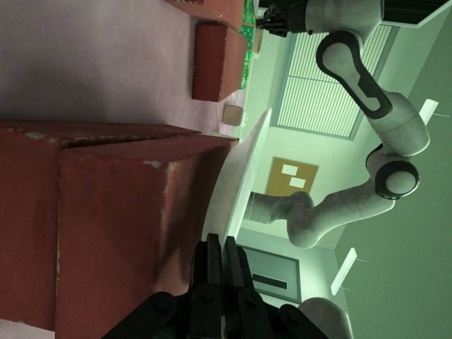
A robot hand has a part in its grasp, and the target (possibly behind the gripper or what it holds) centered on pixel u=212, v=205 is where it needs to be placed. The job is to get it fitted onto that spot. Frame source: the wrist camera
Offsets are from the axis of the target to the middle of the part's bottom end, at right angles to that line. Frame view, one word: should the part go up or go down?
down
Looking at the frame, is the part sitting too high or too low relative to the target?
Too high
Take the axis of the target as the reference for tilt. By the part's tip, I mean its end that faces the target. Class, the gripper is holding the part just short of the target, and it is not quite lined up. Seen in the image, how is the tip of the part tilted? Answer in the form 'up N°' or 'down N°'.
up 5°
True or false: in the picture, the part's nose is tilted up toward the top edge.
True
